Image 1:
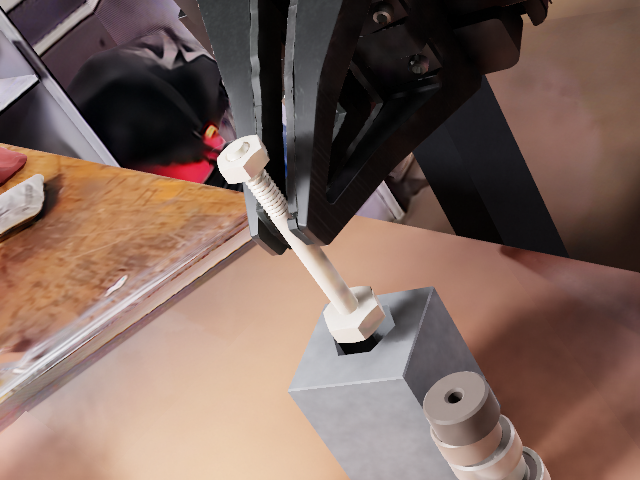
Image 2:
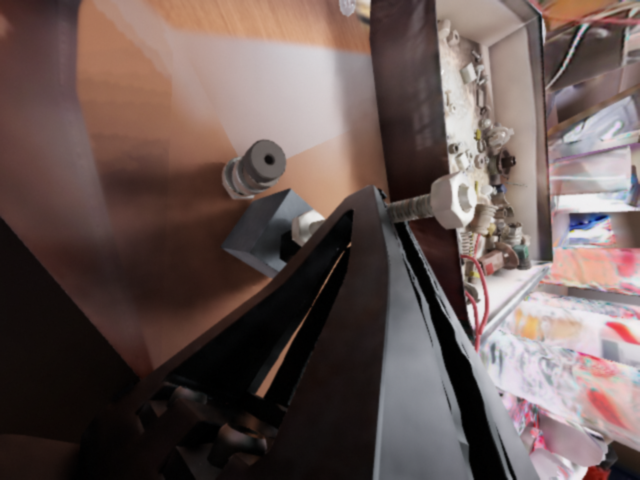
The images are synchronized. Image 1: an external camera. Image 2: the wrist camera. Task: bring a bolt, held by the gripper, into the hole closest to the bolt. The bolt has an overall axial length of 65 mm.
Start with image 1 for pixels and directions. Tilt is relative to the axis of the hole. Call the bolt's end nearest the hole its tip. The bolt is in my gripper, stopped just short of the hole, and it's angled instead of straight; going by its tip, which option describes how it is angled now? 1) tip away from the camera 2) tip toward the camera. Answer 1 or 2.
1
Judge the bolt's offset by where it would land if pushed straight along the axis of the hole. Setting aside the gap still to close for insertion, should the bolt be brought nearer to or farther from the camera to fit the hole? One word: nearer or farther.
farther
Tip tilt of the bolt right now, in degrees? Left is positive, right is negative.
-3°
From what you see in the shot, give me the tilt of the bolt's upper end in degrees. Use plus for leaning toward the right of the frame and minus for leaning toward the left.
-3°
